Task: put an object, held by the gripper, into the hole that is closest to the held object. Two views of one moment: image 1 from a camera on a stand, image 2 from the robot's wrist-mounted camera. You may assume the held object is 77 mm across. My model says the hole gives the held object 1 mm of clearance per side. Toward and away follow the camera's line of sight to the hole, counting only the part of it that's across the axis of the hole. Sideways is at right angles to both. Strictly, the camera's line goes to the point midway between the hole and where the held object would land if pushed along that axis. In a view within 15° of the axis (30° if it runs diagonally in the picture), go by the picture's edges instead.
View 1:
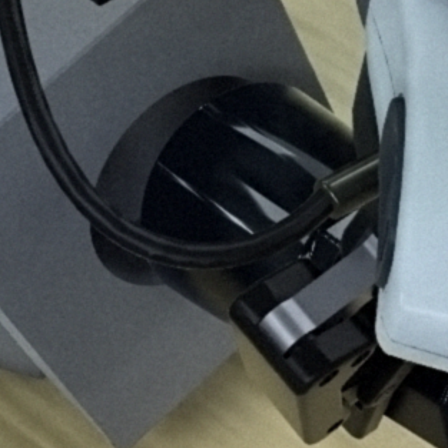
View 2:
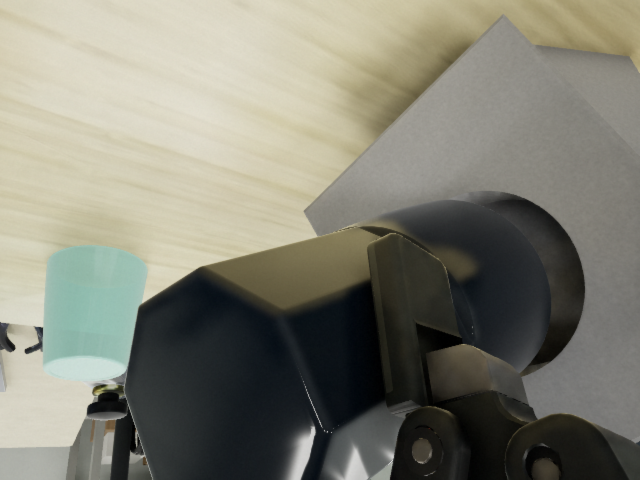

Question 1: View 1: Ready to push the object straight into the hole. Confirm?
No. Swing the object's back end 2.8° toward the bottom of the picture and 6.6° further from the camera, pivoting on its leading end. Move the object 8 mm toward the bottom of the picture and 3 mm nearer to the camera. Then guide it straight in.
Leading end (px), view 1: (239, 192)
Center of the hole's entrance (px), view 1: (190, 183)
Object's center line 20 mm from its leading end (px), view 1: (275, 216)
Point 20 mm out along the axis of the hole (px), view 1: (226, 212)
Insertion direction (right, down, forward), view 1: [-0.58, -0.49, 0.65]
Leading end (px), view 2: (448, 295)
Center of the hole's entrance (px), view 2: (480, 284)
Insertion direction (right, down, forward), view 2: [0.61, 0.04, 0.79]
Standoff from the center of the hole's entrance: 17 mm
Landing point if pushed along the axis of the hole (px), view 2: (463, 293)
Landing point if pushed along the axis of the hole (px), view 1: (209, 168)

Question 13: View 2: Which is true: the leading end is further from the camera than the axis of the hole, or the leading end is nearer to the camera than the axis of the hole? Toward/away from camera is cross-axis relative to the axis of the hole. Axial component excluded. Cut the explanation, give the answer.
Further

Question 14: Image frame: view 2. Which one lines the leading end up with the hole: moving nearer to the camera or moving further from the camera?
Nearer

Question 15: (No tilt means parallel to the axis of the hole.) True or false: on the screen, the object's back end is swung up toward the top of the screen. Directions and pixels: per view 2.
False

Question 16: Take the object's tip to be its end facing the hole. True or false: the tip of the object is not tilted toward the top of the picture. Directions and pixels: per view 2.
False

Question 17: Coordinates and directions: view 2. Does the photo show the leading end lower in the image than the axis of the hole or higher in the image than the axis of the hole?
Lower

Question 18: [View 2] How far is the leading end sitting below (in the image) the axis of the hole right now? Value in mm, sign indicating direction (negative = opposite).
+3
